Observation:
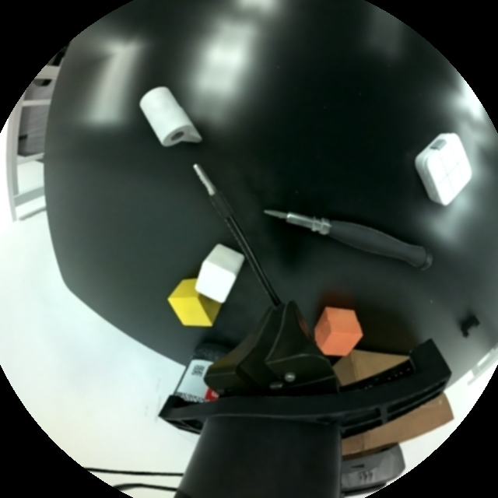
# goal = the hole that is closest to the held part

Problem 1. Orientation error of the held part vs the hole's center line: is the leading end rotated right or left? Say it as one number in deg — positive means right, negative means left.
0
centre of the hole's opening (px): (177, 135)
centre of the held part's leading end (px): (195, 165)
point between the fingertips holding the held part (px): (286, 313)
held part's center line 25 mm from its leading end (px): (218, 201)
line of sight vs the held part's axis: 77°
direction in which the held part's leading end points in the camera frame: [-0.50, -0.81, -0.30]
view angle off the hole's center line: 67°
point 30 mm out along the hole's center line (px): (202, 175)
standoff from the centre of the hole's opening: 22.8 mm
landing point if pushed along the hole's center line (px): (177, 134)
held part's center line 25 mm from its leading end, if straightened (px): (218, 201)
